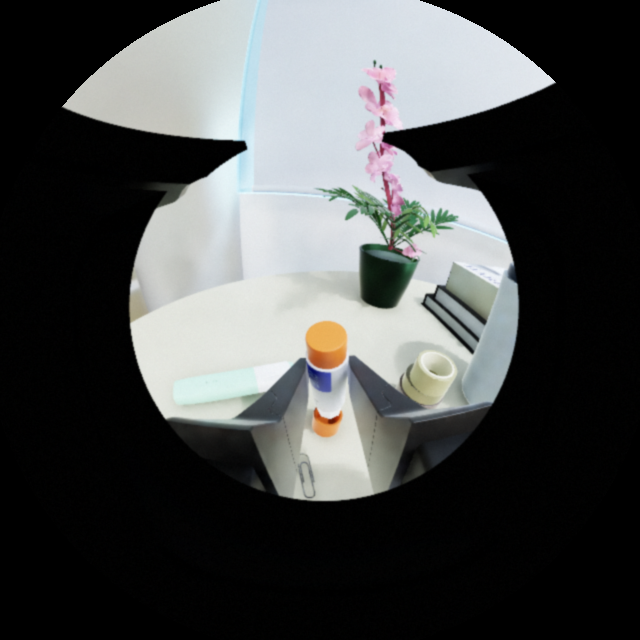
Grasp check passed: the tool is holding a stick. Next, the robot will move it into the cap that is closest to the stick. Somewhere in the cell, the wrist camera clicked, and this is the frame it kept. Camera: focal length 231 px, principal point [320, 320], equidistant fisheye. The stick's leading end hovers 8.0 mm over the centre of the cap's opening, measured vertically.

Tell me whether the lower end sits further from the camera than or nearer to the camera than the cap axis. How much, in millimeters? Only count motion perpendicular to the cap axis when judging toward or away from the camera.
0 mm
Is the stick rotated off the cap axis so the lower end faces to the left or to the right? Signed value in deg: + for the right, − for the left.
+5
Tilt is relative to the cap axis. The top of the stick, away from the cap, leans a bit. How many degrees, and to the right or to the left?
5° to the left
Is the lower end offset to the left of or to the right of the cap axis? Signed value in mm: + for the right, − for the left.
0
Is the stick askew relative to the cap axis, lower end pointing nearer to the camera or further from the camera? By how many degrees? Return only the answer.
further, 13°
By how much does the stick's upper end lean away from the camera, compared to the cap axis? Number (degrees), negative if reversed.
-13
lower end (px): [329, 407]
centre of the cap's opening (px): [328, 413]
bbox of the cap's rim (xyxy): [315, 403, 340, 424]
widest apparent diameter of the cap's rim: 25 px
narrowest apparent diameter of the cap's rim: 20 px
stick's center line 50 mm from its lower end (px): [327, 370]
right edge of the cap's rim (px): [340, 416]
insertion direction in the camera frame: [-0.09, 0.83, 0.55]
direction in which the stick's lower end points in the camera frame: [0.05, 0.71, 0.71]
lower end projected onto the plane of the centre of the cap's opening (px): [328, 414]
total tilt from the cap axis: 14°
